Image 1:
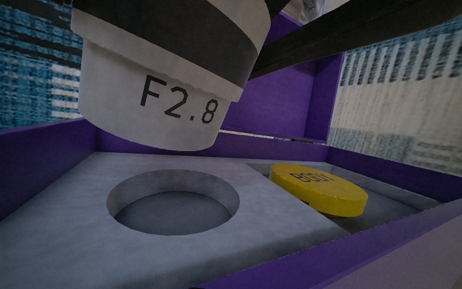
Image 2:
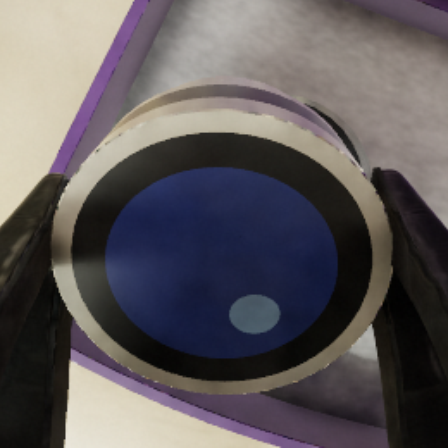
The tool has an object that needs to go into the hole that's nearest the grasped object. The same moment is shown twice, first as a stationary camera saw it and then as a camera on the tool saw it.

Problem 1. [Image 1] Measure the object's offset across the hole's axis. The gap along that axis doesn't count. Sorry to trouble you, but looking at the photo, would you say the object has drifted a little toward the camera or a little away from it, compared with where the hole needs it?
toward
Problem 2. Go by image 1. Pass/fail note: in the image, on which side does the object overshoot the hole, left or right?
Left
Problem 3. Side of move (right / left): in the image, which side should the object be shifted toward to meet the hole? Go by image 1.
Right
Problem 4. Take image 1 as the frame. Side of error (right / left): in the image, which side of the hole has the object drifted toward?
Left
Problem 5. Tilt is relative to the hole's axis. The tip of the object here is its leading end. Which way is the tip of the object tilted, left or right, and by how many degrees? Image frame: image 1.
Left, 10 degrees
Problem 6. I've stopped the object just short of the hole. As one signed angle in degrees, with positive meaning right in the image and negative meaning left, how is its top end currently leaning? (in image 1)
10°
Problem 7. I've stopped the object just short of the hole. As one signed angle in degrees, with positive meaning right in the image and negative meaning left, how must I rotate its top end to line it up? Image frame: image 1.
-10°
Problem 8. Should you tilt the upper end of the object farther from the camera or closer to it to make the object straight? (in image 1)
farther
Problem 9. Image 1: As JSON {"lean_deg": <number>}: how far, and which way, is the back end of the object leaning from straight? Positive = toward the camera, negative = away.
{"lean_deg": 13}
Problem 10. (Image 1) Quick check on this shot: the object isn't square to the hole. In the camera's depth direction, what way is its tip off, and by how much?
Away from the camera, 13°
